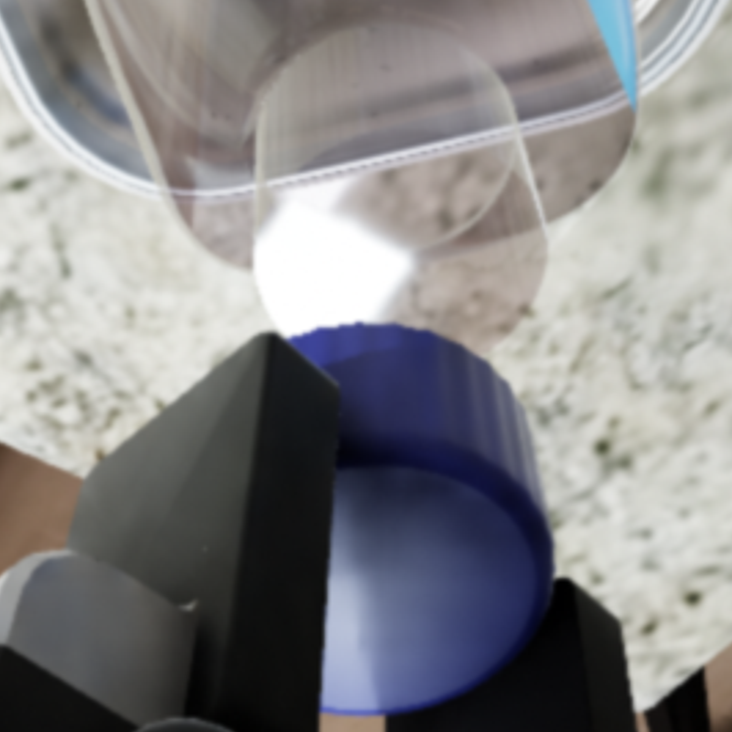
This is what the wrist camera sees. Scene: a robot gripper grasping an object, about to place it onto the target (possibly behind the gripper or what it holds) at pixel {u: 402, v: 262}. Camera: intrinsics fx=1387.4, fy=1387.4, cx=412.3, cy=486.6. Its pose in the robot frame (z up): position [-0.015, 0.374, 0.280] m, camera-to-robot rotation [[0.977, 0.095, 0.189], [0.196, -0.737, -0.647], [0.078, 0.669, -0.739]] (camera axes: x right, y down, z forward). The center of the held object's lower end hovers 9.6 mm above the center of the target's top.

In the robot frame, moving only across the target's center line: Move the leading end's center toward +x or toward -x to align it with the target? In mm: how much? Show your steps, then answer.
Move to the right ≈ 5.3 mm, along [0.97, 0.26, 0.00]
Move further from the camera ≈ -15.2 mm, along [0.26, -0.97, 0.00]
x: 5.3 × 0.97 + -15.2 × 0.26 = 1.2 mm
Answer: 1.2 mm +x

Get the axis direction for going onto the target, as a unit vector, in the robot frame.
[0.00, 0.00, -1.00]

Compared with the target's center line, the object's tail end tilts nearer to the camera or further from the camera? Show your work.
If it were straight, the object would be seen about 41° from end-on
It's seen about 37° from end-on
Its tail end leans 41 - 37 = 4° nearer to the camera, so its leading end points further from the camera
Answer: nearer

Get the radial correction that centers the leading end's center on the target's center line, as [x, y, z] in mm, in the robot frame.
[1.1, 16.1, 0.0]

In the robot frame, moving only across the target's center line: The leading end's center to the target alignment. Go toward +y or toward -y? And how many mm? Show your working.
Move to the right ≈ 5.3 mm, along [0.97, 0.26, 0.00]
Move further from the camera ≈ -15.2 mm, along [0.26, -0.97, 0.00]
y: 5.3 × 0.26 + -15.2 × -0.97 = 16.1 mm
Answer: 16.1 mm +y

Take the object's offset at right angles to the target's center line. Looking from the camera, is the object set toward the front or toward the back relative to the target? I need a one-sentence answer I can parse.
It is set toward the back.

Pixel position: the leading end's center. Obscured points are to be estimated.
(363, 471)

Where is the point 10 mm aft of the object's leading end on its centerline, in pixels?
(369, 542)

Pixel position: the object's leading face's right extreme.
(535, 453)

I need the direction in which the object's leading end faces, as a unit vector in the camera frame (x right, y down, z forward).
[-0.08, -0.61, 0.79]

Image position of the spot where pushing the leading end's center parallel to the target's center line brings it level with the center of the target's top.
(358, 404)

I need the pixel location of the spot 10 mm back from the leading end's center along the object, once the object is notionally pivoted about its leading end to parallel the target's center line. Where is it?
(369, 549)

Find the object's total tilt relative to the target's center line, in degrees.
5
